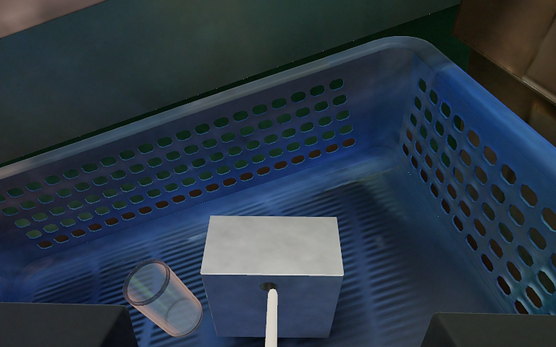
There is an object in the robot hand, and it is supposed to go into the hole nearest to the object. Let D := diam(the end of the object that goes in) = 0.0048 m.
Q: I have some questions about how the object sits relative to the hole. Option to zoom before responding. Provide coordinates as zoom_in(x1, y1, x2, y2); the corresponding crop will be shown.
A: zoom_in(200, 217, 330, 347)
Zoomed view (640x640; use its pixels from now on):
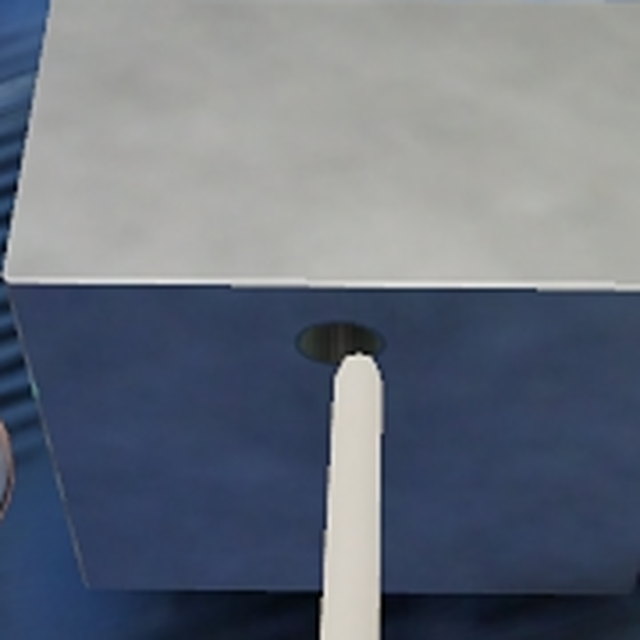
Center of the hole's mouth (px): (340, 343)
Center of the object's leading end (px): (358, 364)
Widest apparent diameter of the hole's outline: 80 px
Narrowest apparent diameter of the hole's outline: 40 px
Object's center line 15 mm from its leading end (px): (354, 503)
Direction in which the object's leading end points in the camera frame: [0.02, -0.62, 0.79]
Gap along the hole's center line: 5 mm
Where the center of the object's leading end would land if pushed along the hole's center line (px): (359, 318)
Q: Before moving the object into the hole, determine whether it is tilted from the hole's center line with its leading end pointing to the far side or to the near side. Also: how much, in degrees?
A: Far side, 6 deg
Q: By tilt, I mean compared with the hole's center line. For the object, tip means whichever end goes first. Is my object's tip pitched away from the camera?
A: Yes.
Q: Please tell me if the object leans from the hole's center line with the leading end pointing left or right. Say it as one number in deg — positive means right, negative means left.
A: 1
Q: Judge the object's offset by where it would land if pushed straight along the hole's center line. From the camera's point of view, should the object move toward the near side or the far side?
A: Toward the far side.
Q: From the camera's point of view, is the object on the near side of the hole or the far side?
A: The near side.
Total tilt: 6 deg
